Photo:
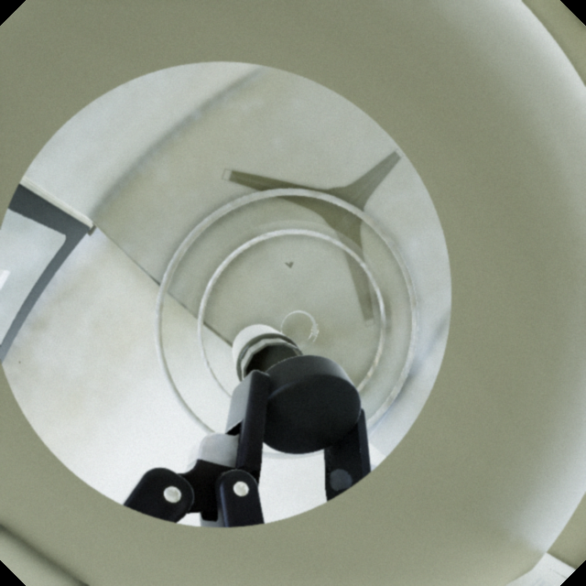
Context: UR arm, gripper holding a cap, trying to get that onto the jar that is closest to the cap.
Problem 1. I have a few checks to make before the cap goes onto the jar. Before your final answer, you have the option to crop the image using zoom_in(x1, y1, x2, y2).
zoom_in(200, 270, 400, 470)
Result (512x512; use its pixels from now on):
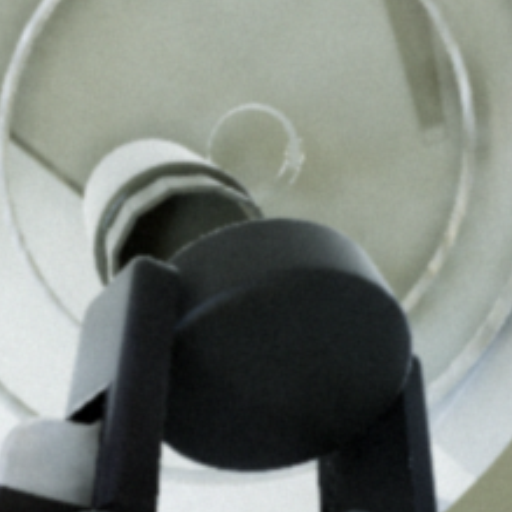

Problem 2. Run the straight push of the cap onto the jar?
Not yet. Tilt the cap's tail end 2.7 deg right and 18.4 deg up in the image, pivoting on its leading end. Move the cap 4 mm left. Then push it straight on.

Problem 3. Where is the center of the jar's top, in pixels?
[197, 269]

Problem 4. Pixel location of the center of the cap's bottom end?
[259, 320]

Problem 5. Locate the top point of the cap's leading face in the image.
[270, 212]

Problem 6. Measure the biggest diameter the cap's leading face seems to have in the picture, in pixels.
251 px

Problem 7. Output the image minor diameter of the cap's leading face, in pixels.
186 px

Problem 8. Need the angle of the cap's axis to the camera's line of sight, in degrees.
41.4 deg

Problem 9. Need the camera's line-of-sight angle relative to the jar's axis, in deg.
20.0 deg

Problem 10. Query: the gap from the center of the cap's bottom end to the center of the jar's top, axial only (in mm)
33 mm

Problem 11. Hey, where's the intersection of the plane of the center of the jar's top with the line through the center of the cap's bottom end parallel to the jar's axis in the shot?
[214, 268]

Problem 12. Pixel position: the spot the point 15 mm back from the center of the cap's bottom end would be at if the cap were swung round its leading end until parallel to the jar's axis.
[287, 353]
